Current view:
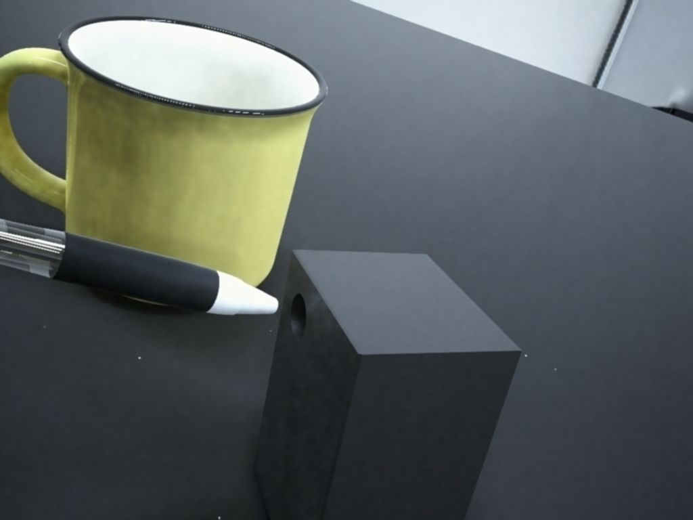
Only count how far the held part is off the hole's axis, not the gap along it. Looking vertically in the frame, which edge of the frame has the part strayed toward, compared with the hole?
The top edge
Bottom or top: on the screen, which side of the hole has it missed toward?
top
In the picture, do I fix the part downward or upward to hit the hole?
Fix it downward in the picture.
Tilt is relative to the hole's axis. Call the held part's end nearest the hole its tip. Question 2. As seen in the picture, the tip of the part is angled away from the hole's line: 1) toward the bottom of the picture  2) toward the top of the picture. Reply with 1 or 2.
1
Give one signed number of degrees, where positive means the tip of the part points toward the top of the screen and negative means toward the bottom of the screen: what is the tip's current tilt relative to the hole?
-11
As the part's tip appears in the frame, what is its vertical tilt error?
Tip tilted down
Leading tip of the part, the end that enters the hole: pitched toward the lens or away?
Away
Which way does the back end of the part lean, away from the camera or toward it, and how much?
Toward the camera, 13 degrees.
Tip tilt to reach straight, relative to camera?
13° toward the camera.
